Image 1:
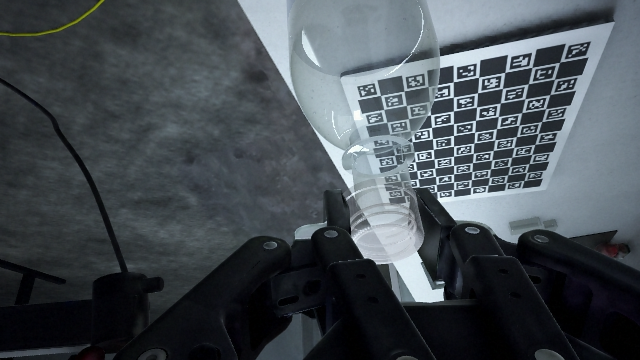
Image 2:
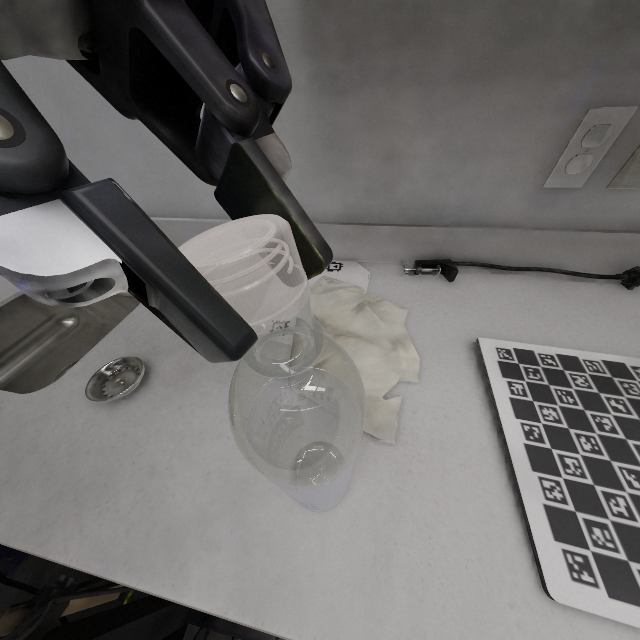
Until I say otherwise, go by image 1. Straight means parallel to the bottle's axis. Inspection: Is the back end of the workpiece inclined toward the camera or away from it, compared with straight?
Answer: The back end is inclined 11° toward the camera.
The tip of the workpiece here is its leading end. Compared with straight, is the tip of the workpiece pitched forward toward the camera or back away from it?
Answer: The tip is pitched back away from the camera.
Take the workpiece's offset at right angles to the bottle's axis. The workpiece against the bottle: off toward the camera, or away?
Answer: toward the camera
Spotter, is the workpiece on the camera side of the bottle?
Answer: Yes
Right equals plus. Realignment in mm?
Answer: 3.1 mm
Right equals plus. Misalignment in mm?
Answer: -3.1 mm
